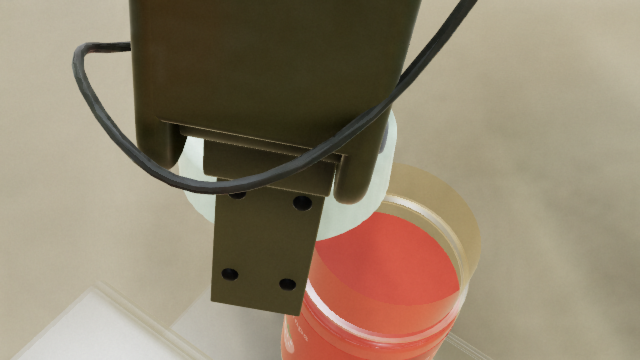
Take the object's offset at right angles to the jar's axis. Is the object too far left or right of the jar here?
left
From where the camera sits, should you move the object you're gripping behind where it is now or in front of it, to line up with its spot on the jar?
In front
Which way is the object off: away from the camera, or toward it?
away
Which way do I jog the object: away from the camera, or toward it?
toward
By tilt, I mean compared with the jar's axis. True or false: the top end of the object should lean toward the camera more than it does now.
True
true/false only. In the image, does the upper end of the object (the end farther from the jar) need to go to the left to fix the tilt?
false
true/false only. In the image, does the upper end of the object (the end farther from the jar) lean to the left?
true
